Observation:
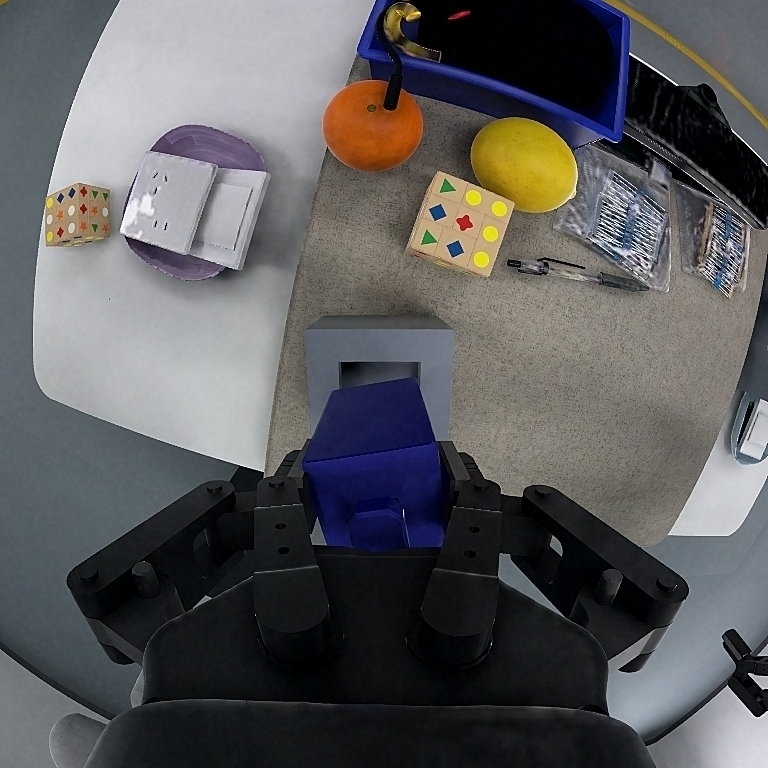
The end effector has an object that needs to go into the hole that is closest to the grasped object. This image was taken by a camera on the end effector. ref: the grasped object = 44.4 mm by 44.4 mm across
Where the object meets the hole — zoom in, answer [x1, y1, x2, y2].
[190, 240, 520, 570]
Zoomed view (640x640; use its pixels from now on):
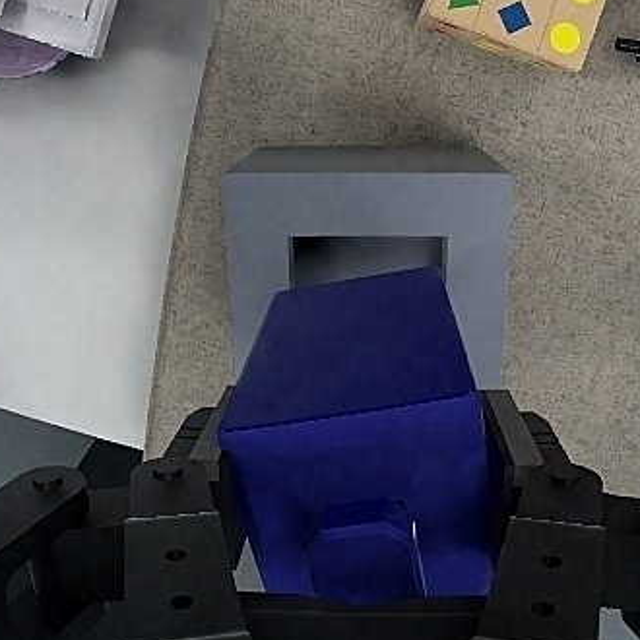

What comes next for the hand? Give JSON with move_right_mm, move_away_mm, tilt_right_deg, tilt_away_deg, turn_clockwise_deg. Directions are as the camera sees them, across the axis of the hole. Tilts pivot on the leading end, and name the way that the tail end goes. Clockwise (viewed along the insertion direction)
{"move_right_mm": -0.7, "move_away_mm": -0.3, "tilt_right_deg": 0, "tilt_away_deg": 0, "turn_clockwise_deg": 10}

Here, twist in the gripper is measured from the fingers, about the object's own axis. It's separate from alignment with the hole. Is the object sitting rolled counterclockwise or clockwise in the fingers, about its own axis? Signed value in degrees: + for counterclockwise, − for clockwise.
10.7

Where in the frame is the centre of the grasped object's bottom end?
(370, 354)

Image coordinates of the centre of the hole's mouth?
(367, 311)

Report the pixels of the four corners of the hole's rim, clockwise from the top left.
(287, 235), (448, 235), (443, 382), (292, 382)

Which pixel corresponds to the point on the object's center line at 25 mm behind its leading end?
(369, 394)

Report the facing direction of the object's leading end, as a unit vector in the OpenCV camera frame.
[0.00, -0.29, 0.96]

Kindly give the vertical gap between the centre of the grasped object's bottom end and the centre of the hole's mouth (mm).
34.6

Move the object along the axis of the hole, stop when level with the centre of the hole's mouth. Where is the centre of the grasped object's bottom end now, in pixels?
(370, 312)
